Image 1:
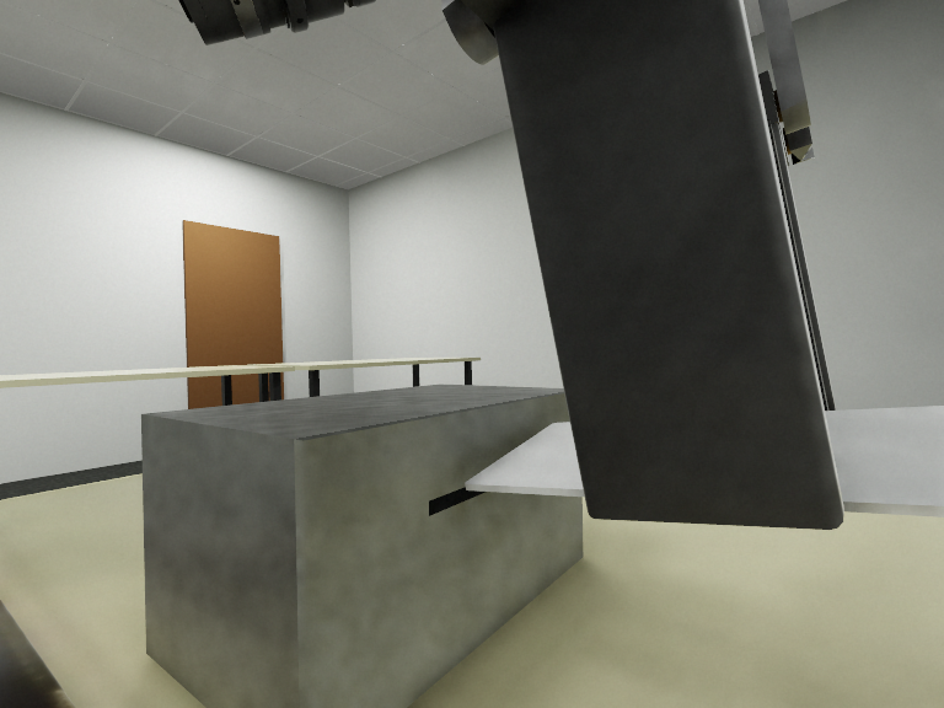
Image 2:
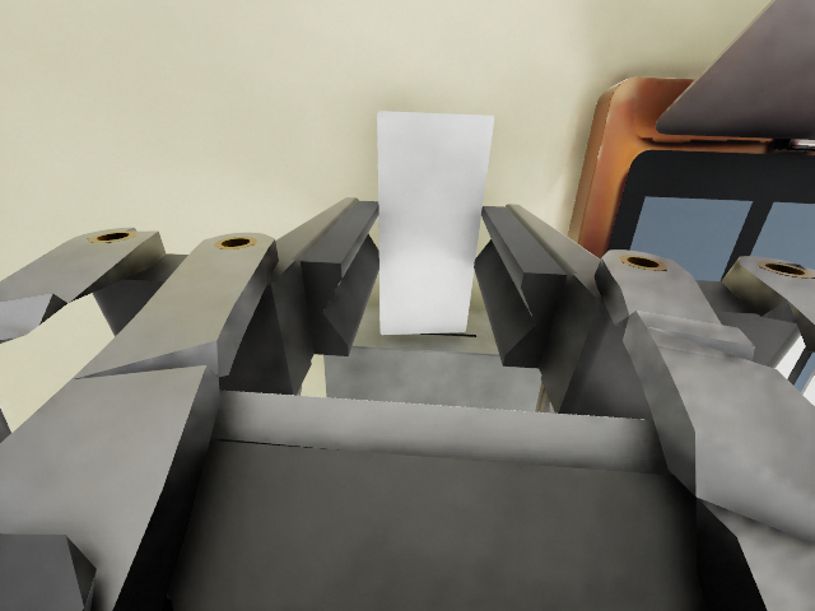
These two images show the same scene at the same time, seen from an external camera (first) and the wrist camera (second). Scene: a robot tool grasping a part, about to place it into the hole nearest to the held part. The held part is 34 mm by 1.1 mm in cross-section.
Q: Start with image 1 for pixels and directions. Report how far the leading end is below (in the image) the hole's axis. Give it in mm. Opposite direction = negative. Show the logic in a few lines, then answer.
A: Leading end at (515, 451), hole at (491, 483)
Gap along the axis ≈ 2.8 mm
Pushed straight in, it lands at (502, 450)
Its miss has a component of 34.6 px toward the top of the picture
Scale that way ≈ 5.31 px/mm
Offset = 34.6 / 5.31 = 6.5 mm
Answer: -6.5

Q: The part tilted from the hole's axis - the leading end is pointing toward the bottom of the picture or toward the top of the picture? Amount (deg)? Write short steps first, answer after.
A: Leading end at (515, 451)
50 mm back along its center line: (838, 450)
If it were straight, that would be at (842, 493)
The difference has a component of 42.3 px toward the top of the picture
At about 7.78 px/mm, that's 42.3 / 7.78 = 5.4 mm
Its tail end leans asin(5.4 / 50) = 6° that way, so its leading end points toward the bottom of the picture
Answer: 6° down

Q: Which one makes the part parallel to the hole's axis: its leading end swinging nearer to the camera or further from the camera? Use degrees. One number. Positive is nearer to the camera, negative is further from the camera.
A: 2

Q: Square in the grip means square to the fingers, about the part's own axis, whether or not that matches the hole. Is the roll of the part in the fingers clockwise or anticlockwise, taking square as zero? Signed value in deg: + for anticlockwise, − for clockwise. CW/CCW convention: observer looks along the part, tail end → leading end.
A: 10

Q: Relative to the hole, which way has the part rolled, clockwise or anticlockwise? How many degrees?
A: 10° anticlockwise

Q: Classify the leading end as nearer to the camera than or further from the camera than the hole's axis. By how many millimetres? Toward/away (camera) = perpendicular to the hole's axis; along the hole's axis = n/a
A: 2.5 mm further
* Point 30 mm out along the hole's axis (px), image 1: (654, 512)
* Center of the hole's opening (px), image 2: (433, 333)
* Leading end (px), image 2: (423, 332)
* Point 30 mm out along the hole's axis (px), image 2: (438, 262)
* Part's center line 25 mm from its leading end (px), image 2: (427, 273)
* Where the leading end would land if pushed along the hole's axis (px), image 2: (423, 339)

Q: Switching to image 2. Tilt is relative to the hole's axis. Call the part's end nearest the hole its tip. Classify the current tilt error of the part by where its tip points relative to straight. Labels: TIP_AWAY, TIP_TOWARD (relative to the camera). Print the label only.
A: TIP_AWAY
